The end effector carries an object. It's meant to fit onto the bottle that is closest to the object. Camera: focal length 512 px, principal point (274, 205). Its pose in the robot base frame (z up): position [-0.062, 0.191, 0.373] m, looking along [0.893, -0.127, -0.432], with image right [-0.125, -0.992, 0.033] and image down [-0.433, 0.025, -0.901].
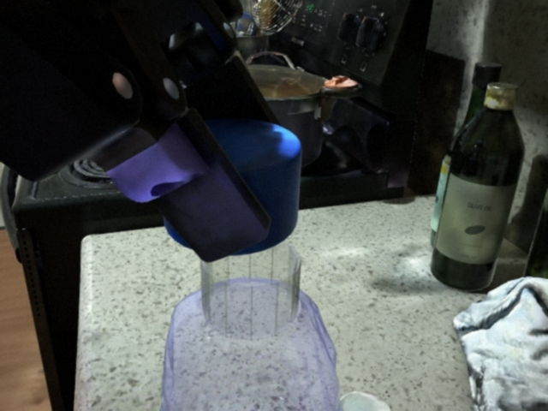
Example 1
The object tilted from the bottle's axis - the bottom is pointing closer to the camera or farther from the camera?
farther
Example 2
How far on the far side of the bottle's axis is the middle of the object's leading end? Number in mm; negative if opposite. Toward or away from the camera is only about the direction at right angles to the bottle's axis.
-13.1
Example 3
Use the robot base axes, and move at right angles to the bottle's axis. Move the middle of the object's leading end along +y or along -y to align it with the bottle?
-y
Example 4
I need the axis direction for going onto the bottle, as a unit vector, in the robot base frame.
[0.00, 0.00, -1.00]
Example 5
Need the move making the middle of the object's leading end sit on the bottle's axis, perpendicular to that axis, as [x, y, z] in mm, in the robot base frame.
[12.6, -7.7, 0.0]
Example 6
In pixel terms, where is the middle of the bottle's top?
(251, 257)
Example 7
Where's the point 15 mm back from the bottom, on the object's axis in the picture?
(230, 177)
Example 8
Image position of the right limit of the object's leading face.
(297, 219)
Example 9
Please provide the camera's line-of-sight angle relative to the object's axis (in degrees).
59
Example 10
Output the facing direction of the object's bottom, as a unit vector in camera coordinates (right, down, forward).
[-0.03, 0.87, 0.50]
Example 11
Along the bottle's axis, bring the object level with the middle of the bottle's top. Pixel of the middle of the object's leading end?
(231, 278)
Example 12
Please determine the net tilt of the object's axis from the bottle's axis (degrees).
4
